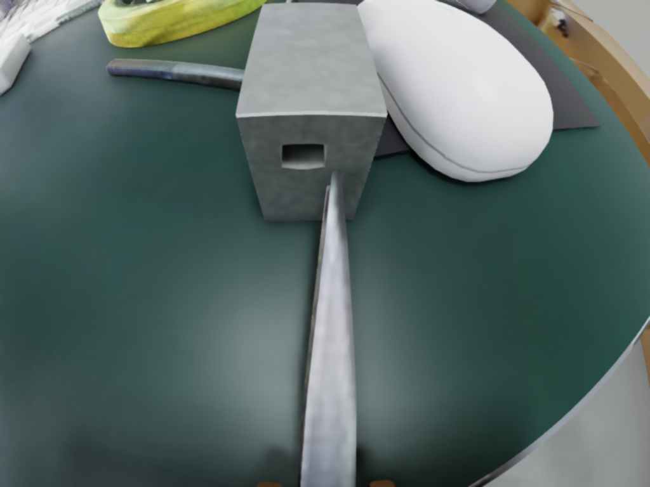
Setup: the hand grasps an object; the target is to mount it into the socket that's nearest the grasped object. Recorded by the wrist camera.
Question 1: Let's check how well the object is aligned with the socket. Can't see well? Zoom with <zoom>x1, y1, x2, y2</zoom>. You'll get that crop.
<zoom>240, 70, 490, 320</zoom>
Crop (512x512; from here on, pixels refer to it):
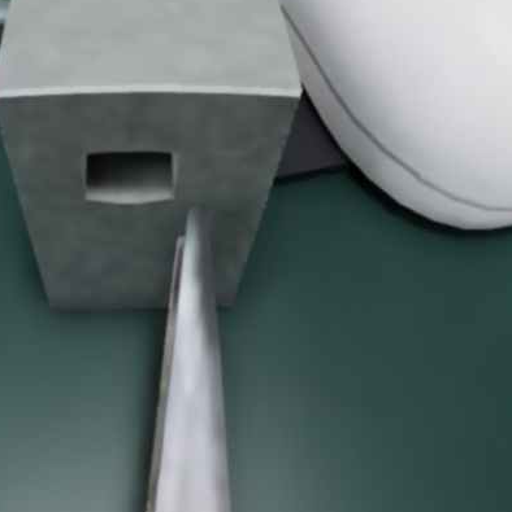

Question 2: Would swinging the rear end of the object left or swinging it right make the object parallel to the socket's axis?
Right

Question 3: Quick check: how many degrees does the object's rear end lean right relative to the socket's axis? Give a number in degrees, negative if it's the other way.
-4

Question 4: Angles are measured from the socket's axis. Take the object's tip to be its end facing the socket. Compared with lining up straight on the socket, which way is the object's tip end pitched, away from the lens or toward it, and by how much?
Toward the lens, 4°

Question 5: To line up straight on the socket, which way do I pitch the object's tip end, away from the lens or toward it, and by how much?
Away from the lens, 4°

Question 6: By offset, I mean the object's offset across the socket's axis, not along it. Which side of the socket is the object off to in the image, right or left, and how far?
Right, 5.6 mm

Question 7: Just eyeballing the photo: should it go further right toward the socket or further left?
It should go further left.

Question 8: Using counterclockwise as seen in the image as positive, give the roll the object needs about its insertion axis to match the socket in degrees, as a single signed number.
6

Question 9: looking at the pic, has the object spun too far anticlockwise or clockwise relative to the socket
clockwise

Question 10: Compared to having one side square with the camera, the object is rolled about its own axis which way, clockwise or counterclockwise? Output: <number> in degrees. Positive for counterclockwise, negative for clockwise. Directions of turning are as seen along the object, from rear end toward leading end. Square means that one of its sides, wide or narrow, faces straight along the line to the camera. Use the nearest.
-11

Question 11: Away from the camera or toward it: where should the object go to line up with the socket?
Toward it

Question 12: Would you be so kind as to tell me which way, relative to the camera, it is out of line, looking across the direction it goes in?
Away from the camera
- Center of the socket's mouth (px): (129, 179)
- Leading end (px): (191, 225)
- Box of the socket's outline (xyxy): [80, 151, 178, 203]
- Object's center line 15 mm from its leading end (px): (188, 376)
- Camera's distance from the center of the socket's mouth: 5.6 cm
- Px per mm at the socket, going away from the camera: 6.5
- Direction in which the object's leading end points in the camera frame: [0.03, -0.96, 0.28]
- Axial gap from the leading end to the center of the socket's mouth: 2.4 mm
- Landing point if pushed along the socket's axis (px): (190, 205)
